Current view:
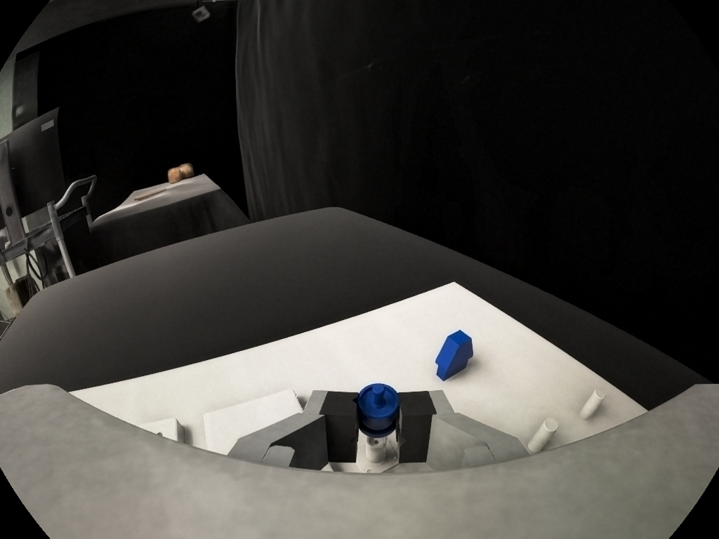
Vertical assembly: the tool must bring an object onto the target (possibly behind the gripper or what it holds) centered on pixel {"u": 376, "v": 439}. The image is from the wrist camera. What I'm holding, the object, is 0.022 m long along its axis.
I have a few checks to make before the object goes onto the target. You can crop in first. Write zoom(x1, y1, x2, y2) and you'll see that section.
zoom(330, 330, 460, 460)
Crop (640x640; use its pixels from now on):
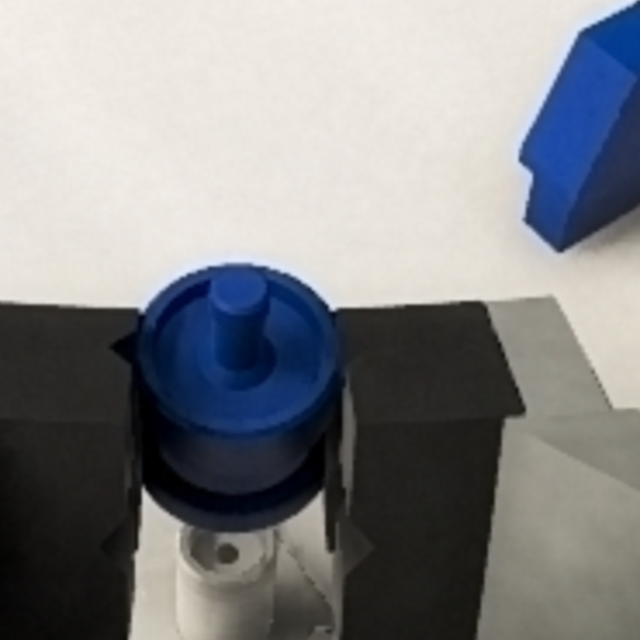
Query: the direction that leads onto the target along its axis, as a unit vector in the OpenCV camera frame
[0.03, 0.89, 0.45]
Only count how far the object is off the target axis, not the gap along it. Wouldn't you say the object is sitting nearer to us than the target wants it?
Yes
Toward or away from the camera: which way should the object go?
Away from the camera
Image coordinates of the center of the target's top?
(227, 541)
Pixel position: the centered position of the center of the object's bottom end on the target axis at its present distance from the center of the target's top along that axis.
(230, 426)
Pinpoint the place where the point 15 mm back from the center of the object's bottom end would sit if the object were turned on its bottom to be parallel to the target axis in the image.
(237, 321)
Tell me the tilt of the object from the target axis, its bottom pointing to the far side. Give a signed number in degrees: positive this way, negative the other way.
6
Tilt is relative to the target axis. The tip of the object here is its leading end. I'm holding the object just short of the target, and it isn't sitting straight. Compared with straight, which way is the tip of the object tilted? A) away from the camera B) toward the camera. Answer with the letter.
A
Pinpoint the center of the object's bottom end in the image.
(233, 446)
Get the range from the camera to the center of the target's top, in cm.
11.9 cm
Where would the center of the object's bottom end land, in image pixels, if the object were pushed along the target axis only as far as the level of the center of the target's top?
(229, 559)
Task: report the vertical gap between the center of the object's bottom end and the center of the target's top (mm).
17.9
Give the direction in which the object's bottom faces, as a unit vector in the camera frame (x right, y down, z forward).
[0.03, 0.84, 0.55]
